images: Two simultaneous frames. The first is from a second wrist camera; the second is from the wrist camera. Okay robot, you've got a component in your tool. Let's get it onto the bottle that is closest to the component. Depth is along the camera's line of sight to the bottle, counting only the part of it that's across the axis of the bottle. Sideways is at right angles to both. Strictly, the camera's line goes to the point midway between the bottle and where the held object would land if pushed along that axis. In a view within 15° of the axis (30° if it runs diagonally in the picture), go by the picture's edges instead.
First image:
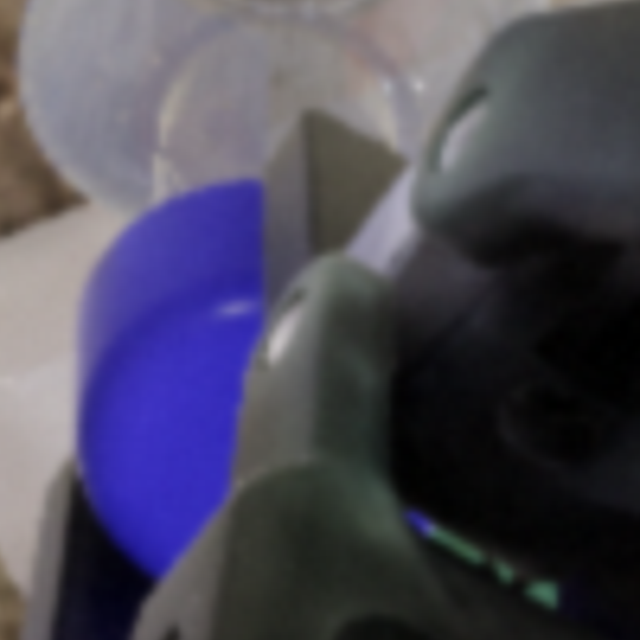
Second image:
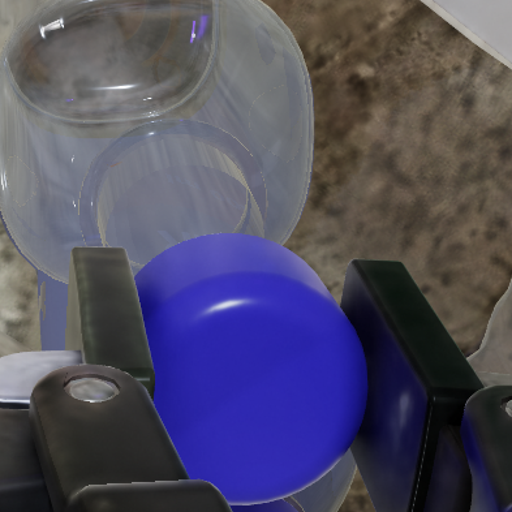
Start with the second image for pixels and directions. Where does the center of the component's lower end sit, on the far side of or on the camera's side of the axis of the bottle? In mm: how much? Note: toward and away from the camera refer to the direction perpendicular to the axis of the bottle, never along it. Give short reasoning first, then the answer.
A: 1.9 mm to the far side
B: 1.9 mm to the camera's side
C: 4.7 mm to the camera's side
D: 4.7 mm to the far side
The second image: leading end at (222, 341), bottle at (184, 241)
The first image: leading end at (251, 337), bottle at (275, 192)
Let g be the gap along the axis, d the offset away from the second image's camera, and s the offset to the right in the second image
s ≈ 0.5 mm
In the second image it looks 14.5 mm out along the axis: 0.41 g + 0.91 d = 14.5
In the first image it looks 12.7 mm out along the axis: 0.4 g - 0.13 d + 0.91 s = 12.7
Solving: g = 31.2 mm, d = 1.9 mm
=> A
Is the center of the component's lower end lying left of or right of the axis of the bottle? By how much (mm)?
right, 0.5 mm
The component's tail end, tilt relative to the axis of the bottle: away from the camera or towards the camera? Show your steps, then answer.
Leading end at (222, 341)
20 mm back along its center line: (249, 403)
If it were straight, that would be at (249, 418)
The difference has a component of 13.9 px towards the camera
At about 7.19 px/mm, that's 13.9 / 7.19 = 1.9 mm
Its tail end leans asin(1.9 / 20) = 5° that way, so its leading end points away from the camera
=> towards
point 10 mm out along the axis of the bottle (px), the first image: (275, 233)
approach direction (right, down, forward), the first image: [0.14, -0.30, 0.94]
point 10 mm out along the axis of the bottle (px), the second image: (193, 267)
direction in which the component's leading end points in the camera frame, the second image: [-0.01, -0.25, 0.97]
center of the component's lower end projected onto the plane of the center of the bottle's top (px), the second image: (190, 250)
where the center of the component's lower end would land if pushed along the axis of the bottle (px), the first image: (256, 194)
